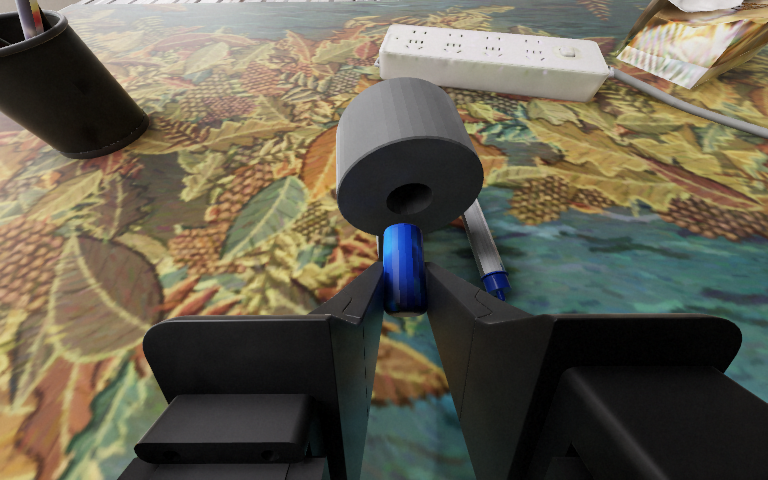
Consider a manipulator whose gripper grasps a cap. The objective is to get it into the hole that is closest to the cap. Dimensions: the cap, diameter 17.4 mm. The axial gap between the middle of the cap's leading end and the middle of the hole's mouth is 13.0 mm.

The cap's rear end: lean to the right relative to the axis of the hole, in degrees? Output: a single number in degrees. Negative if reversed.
-6.9

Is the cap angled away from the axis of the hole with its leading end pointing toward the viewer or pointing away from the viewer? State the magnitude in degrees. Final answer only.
3.3° toward

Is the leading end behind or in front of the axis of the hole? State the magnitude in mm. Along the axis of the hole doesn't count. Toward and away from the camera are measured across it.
5 mm behind

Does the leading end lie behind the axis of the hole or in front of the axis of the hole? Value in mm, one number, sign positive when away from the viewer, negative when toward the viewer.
5

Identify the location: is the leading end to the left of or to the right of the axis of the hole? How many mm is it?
6 mm left

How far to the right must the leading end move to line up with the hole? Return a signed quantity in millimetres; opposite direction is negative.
6
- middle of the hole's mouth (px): [409, 200]
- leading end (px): [402, 232]
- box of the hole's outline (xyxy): [386, 183, 433, 214]
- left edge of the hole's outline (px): [386, 205]
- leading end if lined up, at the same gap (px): [414, 223]
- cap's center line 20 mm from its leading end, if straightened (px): [409, 273]
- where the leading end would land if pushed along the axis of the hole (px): [398, 209]
